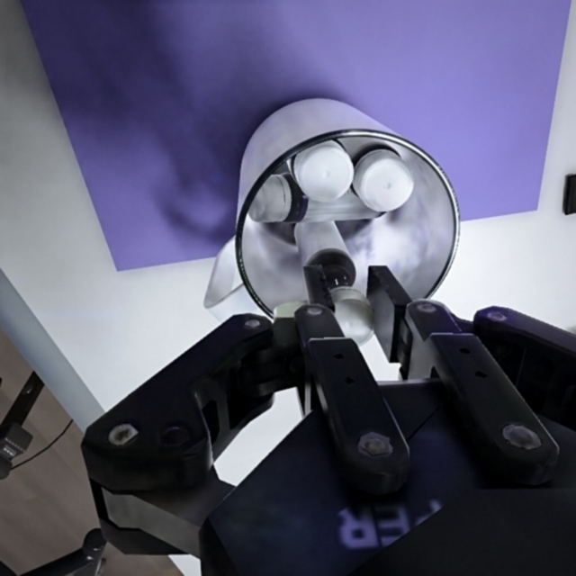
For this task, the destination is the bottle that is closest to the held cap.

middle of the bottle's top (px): (334, 285)
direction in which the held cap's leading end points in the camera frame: [-0.06, -0.32, 0.95]
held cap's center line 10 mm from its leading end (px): (347, 321)
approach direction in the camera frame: [-0.07, -0.48, 0.87]
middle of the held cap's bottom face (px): (342, 311)
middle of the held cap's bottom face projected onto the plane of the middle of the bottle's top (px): (333, 285)
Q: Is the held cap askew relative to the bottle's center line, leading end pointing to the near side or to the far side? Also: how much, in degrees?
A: far side, 10 degrees
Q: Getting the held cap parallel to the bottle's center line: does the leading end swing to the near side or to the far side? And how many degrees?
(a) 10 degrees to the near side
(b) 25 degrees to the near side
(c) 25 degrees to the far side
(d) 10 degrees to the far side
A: a
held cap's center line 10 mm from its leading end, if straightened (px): (347, 325)
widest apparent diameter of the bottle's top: 36 px
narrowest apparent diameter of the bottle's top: 31 px
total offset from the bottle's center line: 0.04 cm
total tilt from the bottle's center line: 10 degrees
